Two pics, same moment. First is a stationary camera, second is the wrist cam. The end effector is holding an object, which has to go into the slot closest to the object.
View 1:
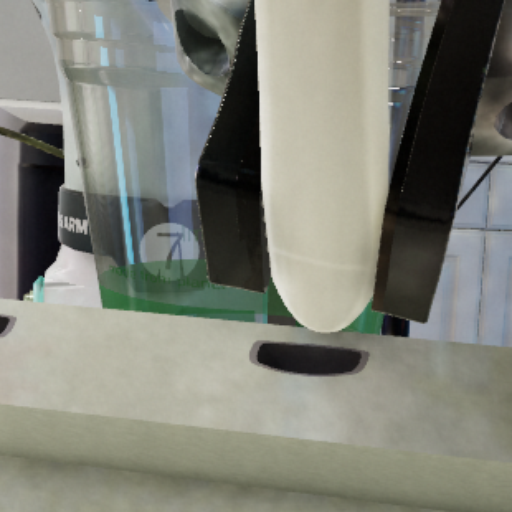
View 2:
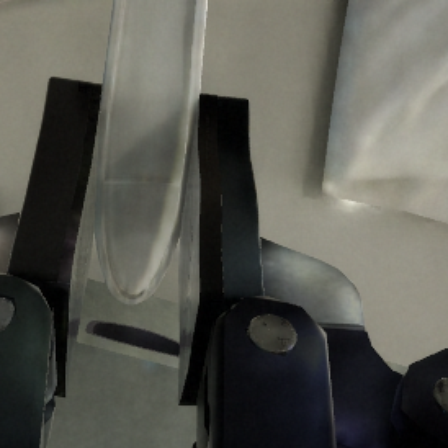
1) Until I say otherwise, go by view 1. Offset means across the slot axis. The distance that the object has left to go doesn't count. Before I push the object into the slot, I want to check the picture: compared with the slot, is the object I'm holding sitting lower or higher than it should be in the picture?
higher

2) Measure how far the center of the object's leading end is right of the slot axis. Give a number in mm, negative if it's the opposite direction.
4.1

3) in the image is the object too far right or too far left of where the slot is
too far right

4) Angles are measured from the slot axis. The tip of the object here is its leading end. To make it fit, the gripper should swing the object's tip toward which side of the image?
Right

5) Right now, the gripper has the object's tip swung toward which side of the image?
Left
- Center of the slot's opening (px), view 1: x=307, y=359
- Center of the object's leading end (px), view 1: x=322, y=327
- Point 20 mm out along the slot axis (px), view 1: x=264, y=297
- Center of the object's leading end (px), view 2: x=130, y=301
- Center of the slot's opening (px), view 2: x=137, y=337
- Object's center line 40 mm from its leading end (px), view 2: x=155, y=65
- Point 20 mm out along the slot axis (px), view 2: x=181, y=242
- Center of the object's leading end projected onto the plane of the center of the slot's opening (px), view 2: x=113, y=338
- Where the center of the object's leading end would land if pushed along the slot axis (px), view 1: x=337, y=351

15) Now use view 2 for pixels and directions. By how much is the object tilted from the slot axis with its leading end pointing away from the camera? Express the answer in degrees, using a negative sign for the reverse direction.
5

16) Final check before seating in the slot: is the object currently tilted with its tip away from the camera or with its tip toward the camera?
It is tilted with its tip 5° away from the camera.
